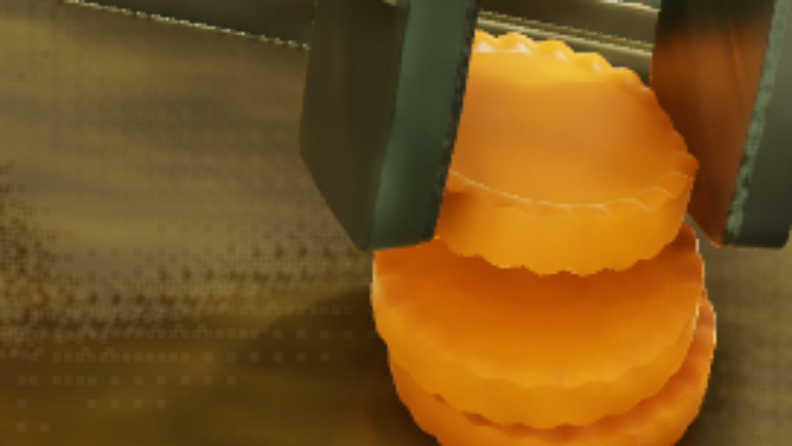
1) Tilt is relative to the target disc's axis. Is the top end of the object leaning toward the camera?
No

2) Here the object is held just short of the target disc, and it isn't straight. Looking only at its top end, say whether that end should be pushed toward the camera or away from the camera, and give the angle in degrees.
Toward the camera, 15°

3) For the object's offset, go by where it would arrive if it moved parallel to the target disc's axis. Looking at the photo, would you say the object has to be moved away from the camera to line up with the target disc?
No

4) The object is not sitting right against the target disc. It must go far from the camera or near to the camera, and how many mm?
Near to the camera, by 2.9 mm.

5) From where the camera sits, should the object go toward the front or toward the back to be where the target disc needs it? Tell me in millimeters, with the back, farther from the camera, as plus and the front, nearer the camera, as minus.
-2.9 mm

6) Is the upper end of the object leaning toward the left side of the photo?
No

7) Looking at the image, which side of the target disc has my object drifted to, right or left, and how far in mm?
Left, 2.9 mm
